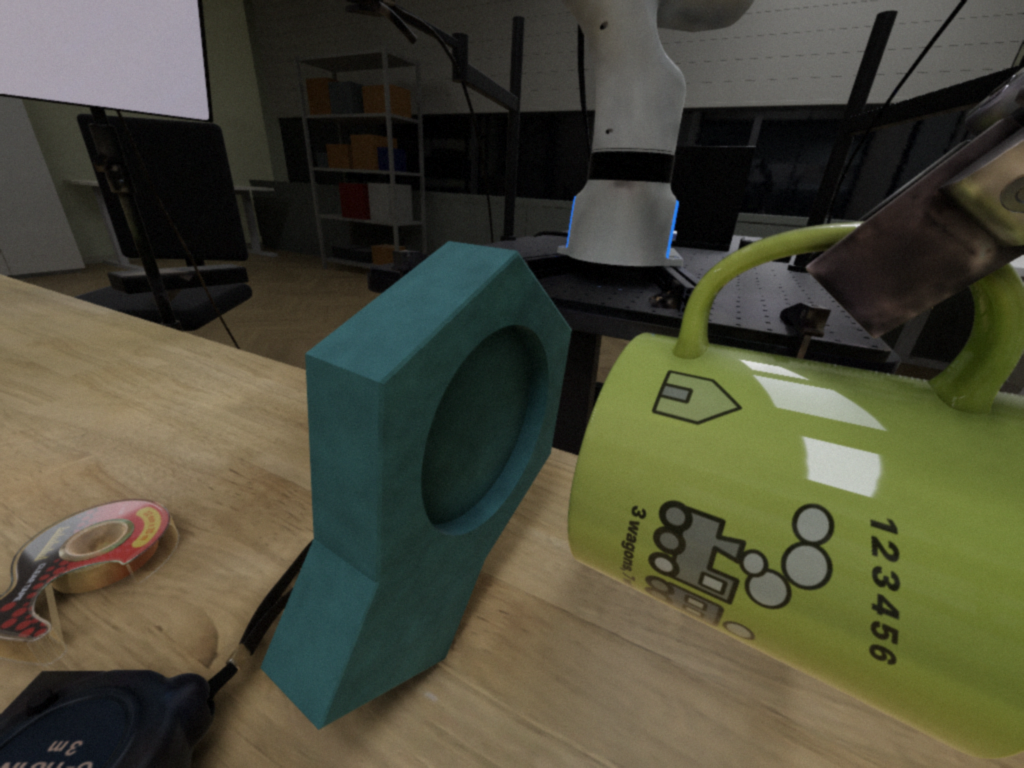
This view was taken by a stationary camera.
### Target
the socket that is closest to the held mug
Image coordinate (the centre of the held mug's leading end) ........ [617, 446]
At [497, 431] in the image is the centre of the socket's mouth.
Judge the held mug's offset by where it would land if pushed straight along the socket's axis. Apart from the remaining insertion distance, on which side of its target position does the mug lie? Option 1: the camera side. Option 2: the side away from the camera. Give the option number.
2
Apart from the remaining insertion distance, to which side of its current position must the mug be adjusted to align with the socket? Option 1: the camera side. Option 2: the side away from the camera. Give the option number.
1
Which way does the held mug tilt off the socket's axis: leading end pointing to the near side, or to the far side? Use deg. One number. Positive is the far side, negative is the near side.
2
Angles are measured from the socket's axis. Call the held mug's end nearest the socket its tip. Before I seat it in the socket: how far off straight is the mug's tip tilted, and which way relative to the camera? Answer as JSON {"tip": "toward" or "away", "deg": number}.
{"tip": "away", "deg": 2}
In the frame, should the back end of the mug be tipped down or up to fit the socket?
down
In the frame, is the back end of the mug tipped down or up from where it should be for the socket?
up
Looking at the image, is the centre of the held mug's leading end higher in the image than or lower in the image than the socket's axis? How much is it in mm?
10.9 mm higher
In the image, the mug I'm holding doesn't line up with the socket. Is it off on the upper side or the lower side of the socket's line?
upper
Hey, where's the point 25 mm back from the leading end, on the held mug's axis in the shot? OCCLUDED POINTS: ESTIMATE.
[689, 469]
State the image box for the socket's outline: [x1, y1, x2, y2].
[421, 325, 548, 535]
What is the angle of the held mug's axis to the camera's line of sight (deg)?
77
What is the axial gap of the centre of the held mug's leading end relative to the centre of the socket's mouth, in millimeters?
47.8
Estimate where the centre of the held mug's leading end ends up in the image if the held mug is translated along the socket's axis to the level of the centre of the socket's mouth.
[508, 407]
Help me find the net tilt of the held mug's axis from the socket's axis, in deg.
2
